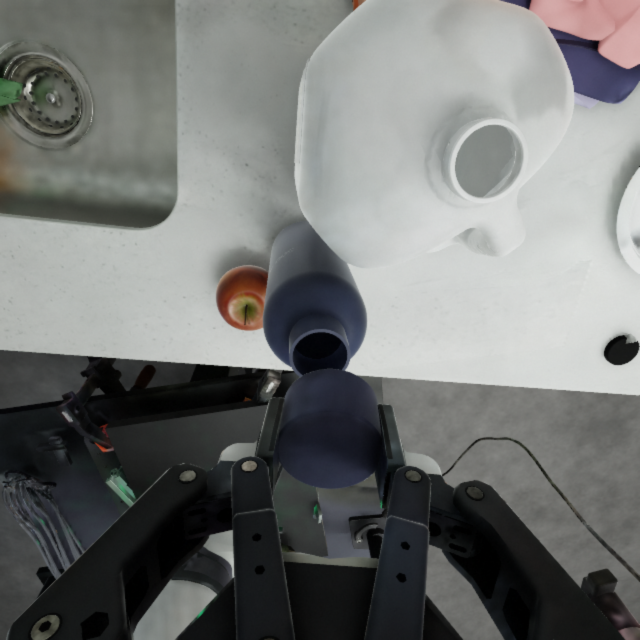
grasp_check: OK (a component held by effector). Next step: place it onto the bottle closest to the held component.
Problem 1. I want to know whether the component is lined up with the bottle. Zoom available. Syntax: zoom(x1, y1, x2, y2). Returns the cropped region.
zoom(190, 250, 410, 470)
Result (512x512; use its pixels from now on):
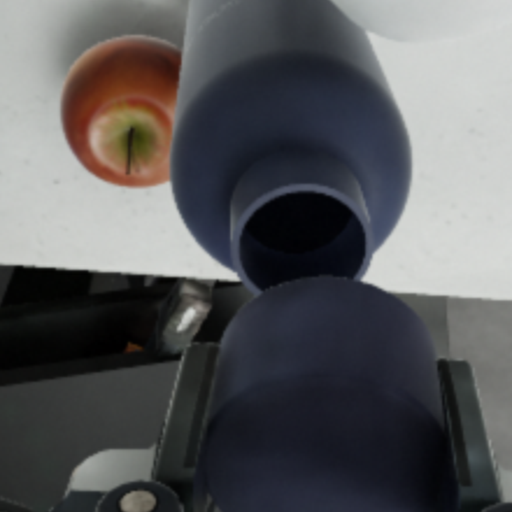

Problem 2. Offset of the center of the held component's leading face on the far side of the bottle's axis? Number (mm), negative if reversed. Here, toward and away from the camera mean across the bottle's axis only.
-9

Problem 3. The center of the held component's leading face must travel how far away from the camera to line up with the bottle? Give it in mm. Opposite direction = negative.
9

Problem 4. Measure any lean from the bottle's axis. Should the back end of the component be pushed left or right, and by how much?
Right, 7°

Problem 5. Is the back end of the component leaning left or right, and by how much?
Left, 7°

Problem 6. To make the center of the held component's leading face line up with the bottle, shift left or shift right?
Left

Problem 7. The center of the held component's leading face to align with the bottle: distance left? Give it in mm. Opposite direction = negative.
2

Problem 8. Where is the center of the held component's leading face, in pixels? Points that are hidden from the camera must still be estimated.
(327, 364)

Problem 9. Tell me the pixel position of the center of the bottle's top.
(302, 248)

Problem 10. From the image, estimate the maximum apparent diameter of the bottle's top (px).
145 px

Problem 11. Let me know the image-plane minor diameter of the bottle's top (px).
124 px

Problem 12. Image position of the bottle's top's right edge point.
(374, 237)

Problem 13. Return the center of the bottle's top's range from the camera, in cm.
24.7 cm

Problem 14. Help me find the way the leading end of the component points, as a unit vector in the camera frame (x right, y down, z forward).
[0.04, -0.47, 0.88]

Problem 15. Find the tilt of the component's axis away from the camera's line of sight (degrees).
40 degrees

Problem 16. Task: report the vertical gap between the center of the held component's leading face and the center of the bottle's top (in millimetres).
61 mm

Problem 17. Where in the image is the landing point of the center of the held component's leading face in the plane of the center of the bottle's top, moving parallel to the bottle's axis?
(304, 215)
